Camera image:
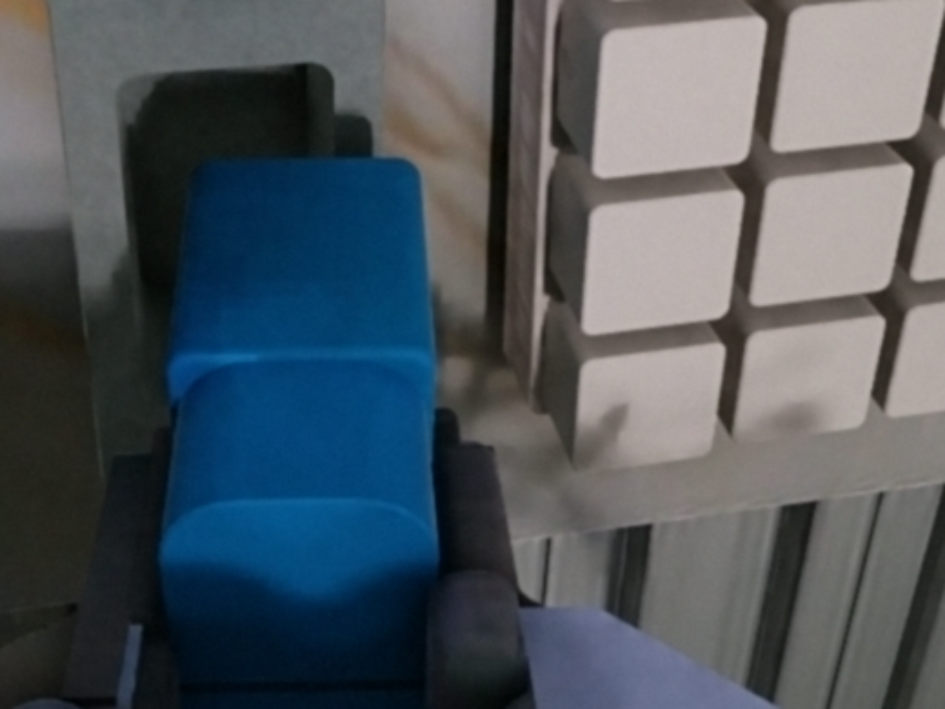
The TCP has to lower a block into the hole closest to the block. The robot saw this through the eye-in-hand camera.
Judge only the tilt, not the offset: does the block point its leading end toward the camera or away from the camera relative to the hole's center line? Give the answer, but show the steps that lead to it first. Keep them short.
If it were straight, the block would be seen about 40° from end-on
It's seen about 43° from end-on
Its back end leans 43 - 40 = 3° away from the camera, so its leading end points toward the camera
Answer: Toward

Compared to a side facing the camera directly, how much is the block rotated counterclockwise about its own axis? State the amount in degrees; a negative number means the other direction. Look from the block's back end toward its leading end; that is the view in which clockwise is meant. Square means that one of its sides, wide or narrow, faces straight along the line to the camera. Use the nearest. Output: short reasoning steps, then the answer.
Across its leading end, its midline runs from (202,331) to (416,328)
Square to the camera, that would run from (202,328) to (416,331)
So it's rolled about 2° counterclockwise
Answer: 2

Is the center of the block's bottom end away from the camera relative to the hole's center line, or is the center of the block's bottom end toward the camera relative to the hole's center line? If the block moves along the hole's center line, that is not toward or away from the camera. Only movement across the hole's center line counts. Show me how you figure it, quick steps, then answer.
Leading end at (309,329), hole at (233,244)
Gap along the axis ≈ 21.5 mm
Pushed straight in, it lands at (292,247)
Its miss has a component of 13.3 px away from the camera
Scale that way ≈ 4.92 px/mm
Offset = 13.3 / 4.92 = 2.7 mm
Answer: Away

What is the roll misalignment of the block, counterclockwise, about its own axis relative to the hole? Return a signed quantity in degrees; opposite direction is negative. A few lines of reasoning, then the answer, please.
Across its leading end, its midline runs from (202,331) to (416,328)
Matched to the hole, that would run from (202,330) to (416,329)
So it's rolled about 1° counterclockwise
Answer: 1

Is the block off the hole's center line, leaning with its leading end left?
No

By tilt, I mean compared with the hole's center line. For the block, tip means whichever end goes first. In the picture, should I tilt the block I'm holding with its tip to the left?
Yes

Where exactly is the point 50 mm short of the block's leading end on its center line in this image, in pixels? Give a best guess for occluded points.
(304,632)

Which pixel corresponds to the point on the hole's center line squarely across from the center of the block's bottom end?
(244,328)
